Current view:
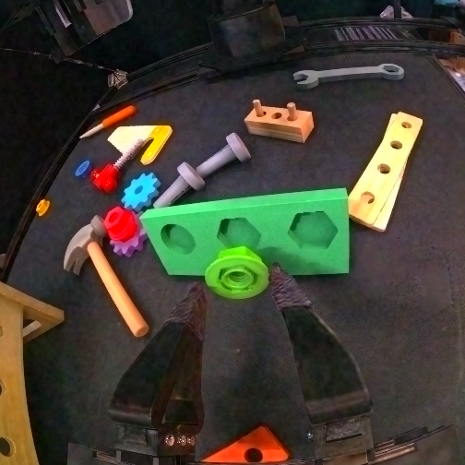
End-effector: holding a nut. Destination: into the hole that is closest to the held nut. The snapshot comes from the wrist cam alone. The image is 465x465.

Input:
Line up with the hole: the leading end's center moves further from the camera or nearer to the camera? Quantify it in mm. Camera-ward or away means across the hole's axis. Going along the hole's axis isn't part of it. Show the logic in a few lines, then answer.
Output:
Leading end at [237, 263], hole at [238, 236]
Gap along the axis ≈ 28.7 mm
Pushed straight in, it lands at [249, 233]
Its miss has a component of 6.7 px nearer to the camera
Scale that way ≈ 1.18 px/mm
Offset = 6.7 / 1.18 = 5.7 mm
Answer: 5.7 mm further
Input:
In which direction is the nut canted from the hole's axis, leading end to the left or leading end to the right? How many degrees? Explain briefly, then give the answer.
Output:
Leading end at [237, 263]
10 mm back along its center line: [237, 276]
If it were straight, that would be at [233, 275]
The difference has a component of 4.5 px to the right
At about 1.87 px/mm, that's 4.5 / 1.87 = 2.4 mm
Its back end leans asin(2.4 / 10) = 14° that way, so its leading end points to the left
Answer: 14° left
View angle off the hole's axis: 40°
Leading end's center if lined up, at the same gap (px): [225, 266]
